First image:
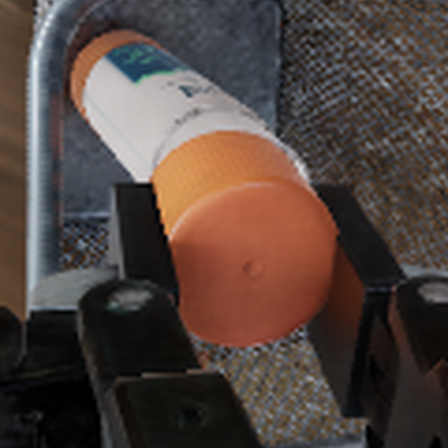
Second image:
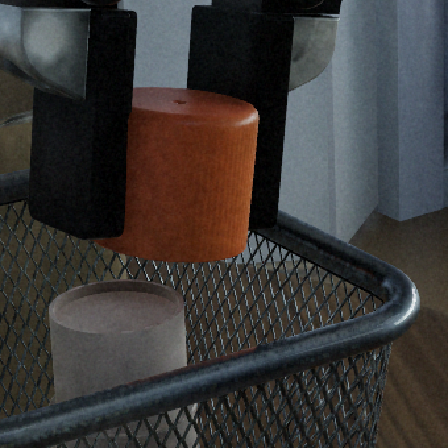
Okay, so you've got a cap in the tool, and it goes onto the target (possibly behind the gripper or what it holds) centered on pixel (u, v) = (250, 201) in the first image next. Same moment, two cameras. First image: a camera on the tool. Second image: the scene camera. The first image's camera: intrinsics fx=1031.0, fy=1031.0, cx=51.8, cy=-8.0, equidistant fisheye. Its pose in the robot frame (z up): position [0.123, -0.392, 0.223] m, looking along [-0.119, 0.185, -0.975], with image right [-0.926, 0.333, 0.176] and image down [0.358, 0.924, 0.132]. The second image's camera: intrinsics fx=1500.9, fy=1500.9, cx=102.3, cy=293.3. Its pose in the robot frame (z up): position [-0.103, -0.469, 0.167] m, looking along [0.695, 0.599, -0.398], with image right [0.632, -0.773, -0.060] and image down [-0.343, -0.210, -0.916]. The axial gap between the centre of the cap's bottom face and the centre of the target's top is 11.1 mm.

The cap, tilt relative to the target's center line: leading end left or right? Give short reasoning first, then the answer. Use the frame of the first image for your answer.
Leading end at (223, 209)
20 mm back along its center line: (246, 256)
If it were straight, that would be at (267, 253)
The difference has a component of 20.5 px left
At about 6.32 px/mm, that's 20.5 / 6.32 = 3.2 mm
Its tail end leans asin(3.2 / 20) = 9° that way, so its leading end points right
Answer: right
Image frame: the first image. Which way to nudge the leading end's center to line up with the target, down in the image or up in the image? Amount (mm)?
down, 3.1 mm
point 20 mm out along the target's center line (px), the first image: (294, 241)
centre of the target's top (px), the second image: (116, 305)
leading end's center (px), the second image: (166, 239)
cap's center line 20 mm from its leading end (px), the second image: (177, 126)
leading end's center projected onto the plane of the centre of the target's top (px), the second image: (169, 297)
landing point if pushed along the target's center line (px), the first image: (202, 189)
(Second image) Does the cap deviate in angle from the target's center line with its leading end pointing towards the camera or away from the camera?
towards
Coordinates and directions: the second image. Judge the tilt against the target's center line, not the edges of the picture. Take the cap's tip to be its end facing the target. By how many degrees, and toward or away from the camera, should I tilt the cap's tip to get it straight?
5 degrees, away from the camera.
